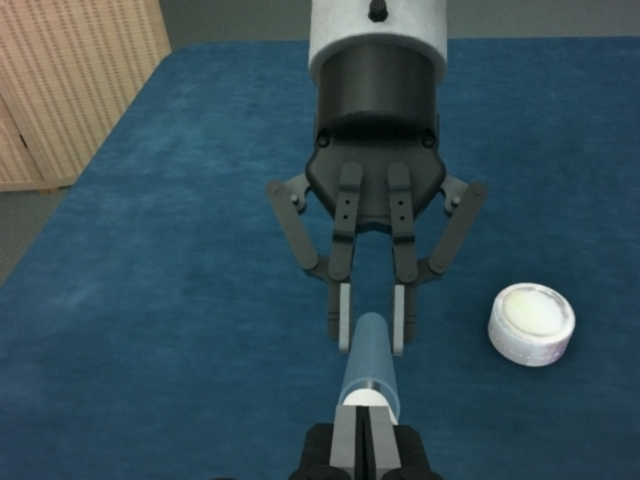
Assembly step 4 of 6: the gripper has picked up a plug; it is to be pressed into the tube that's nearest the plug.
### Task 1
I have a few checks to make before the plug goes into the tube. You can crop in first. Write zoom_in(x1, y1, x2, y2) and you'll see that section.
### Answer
zoom_in(320, 330, 450, 460)
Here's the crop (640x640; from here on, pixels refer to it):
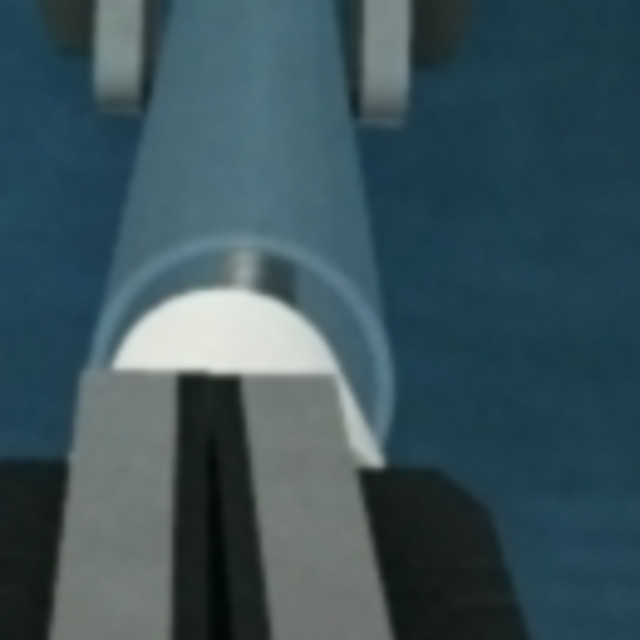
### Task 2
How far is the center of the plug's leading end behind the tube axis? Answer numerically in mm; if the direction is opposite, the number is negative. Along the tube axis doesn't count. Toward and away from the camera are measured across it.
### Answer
-3.1
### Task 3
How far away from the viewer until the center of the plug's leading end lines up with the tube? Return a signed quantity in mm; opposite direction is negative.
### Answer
3.1
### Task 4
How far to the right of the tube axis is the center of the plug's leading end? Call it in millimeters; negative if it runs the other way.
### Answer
-1.0
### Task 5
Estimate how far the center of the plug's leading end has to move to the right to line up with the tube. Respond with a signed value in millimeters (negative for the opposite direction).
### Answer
1.0
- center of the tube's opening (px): [240, 388]
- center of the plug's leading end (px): [225, 401]
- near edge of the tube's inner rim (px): [243, 251]
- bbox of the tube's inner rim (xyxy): [106, 252, 374, 524]
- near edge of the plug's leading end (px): [228, 284]
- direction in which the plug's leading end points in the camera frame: [0.08, -0.07, 0.99]
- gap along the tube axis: 14.4 mm
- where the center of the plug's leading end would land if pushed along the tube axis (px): [227, 342]
